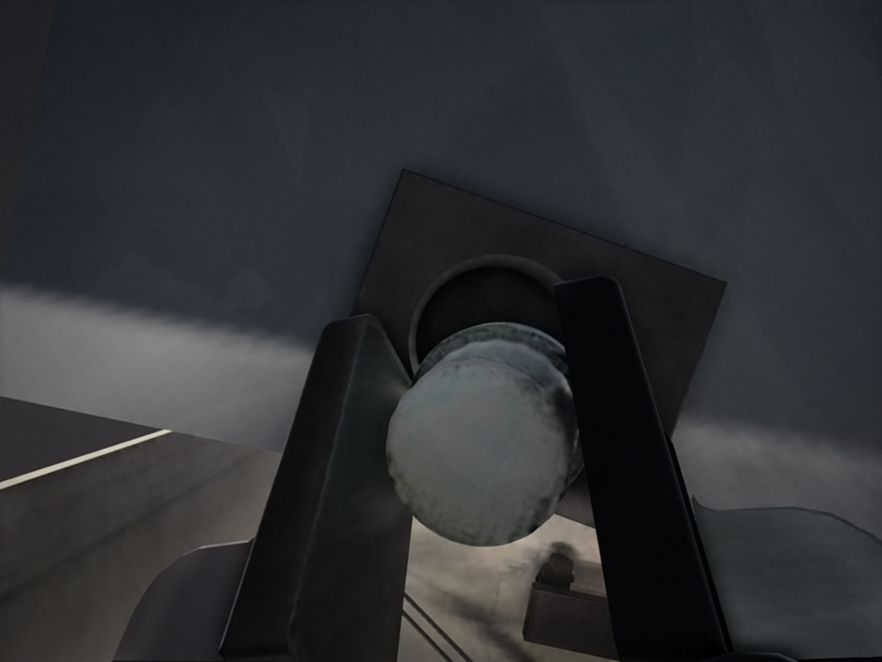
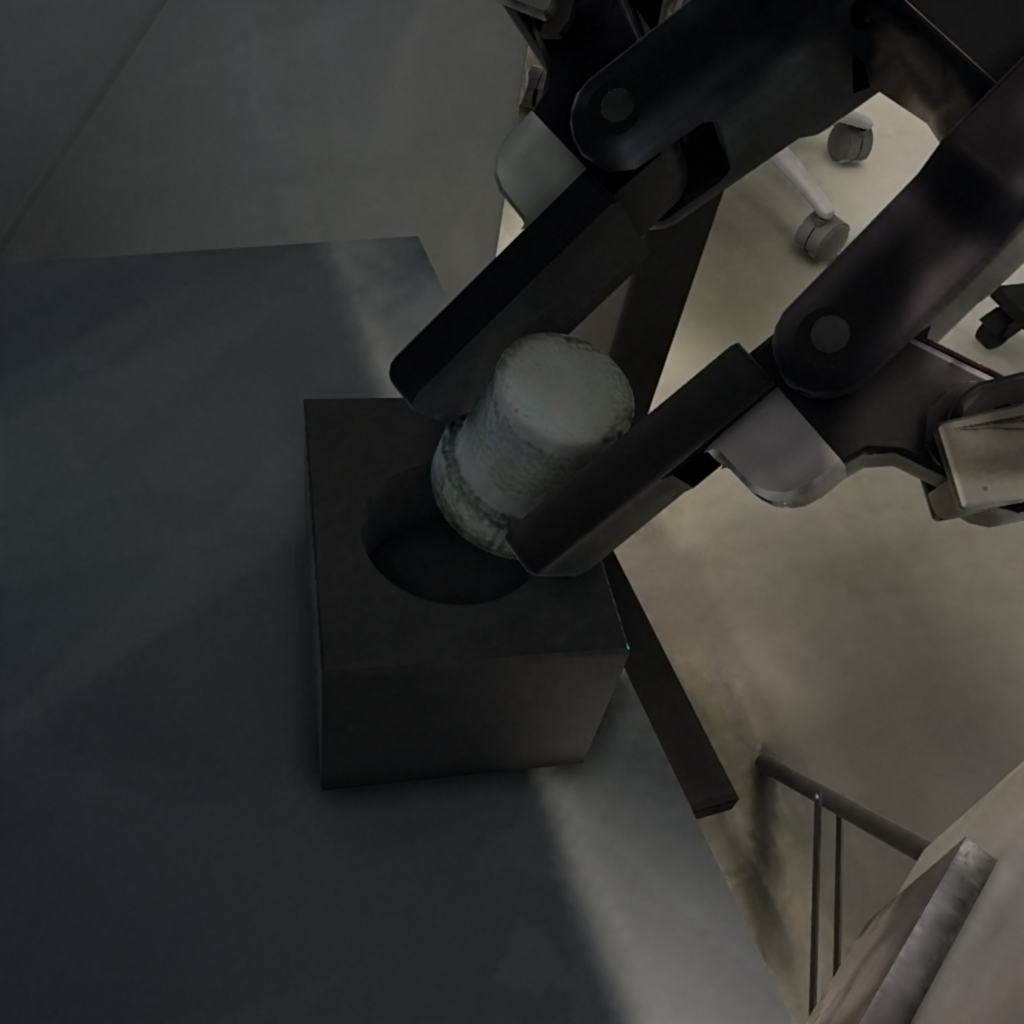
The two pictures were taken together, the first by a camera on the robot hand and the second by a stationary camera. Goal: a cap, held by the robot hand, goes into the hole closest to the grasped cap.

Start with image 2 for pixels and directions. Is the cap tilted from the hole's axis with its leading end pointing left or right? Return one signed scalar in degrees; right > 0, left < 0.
-10.3
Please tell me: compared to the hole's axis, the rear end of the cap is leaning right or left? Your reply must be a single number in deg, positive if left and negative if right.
-10.3
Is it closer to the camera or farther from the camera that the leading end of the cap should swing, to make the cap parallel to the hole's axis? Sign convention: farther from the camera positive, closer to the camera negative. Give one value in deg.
-6.8
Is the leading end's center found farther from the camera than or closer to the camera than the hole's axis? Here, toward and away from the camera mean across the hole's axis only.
farther
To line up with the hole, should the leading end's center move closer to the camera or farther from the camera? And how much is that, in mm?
5.8 mm closer
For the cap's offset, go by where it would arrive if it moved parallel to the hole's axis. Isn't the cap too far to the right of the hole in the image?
Yes
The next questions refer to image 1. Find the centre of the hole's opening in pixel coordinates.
(498, 344)
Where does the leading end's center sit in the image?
(502, 408)
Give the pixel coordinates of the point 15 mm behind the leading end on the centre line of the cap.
(487, 433)
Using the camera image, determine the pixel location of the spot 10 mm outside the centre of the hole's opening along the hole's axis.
(504, 345)
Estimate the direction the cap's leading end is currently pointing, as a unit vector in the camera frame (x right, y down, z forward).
[0.23, -0.06, 0.97]
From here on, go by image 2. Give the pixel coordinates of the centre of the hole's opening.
(454, 529)
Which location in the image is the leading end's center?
(511, 488)
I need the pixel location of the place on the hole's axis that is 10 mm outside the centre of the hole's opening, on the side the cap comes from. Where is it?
(461, 484)
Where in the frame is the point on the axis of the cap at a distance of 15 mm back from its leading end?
(544, 429)
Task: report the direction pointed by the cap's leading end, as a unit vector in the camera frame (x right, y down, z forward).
[-0.30, 0.52, 0.80]
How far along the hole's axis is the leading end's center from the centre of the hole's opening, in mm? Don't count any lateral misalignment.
5.1 mm
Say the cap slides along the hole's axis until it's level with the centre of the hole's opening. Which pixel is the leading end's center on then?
(506, 510)
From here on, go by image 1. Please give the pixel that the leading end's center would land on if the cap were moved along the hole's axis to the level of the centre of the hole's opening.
(499, 404)
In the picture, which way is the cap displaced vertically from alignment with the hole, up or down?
Down
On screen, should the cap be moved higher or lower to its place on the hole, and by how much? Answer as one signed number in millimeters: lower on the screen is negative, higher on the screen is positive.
+9.3 mm
